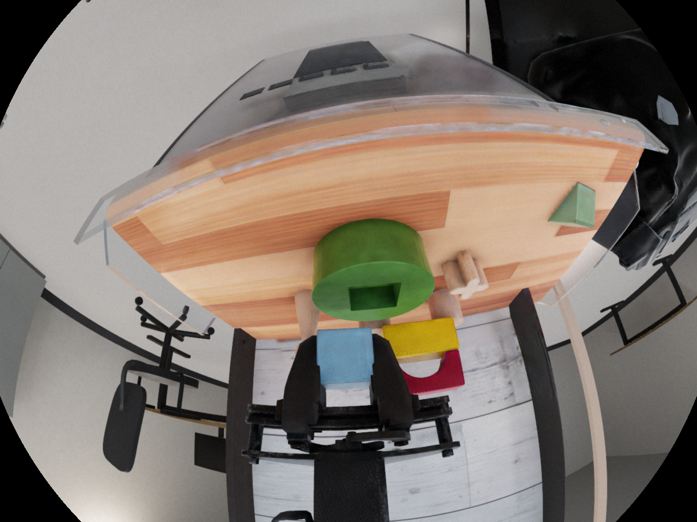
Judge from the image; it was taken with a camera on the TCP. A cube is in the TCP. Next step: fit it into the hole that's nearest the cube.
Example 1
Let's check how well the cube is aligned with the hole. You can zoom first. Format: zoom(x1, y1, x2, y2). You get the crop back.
zoom(200, 190, 440, 430)
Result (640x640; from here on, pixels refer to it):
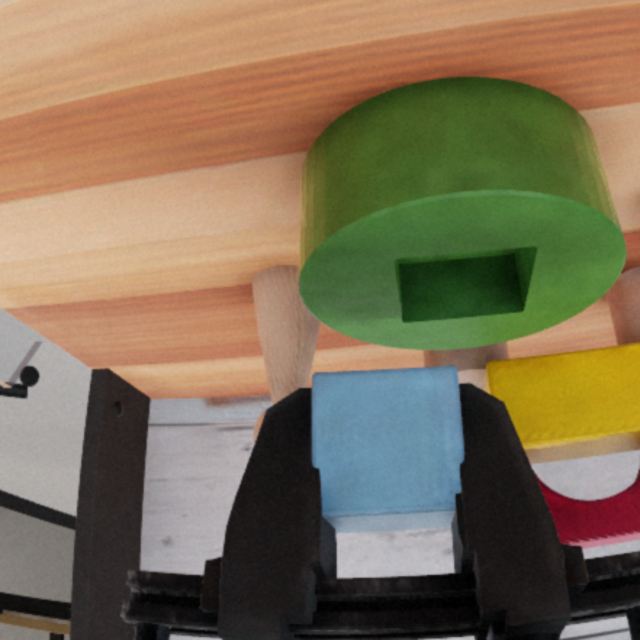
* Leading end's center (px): (387, 392)
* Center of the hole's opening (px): (464, 288)
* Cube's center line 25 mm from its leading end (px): (392, 505)
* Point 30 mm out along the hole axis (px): (479, 409)
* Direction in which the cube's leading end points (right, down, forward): [-0.04, -0.81, 0.58]
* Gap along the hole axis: 25 mm
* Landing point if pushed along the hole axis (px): (382, 289)

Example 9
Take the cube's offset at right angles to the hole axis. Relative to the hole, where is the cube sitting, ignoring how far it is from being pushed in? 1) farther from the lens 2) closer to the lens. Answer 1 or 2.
2

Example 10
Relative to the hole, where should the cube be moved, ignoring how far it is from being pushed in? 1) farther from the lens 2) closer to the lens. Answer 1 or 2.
1

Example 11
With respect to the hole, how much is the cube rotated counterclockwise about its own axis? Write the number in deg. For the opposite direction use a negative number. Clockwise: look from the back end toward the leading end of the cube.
-2

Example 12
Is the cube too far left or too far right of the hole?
left

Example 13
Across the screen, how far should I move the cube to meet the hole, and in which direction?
19 mm to the right

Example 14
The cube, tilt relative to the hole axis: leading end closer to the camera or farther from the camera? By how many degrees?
0°
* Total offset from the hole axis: 20 mm
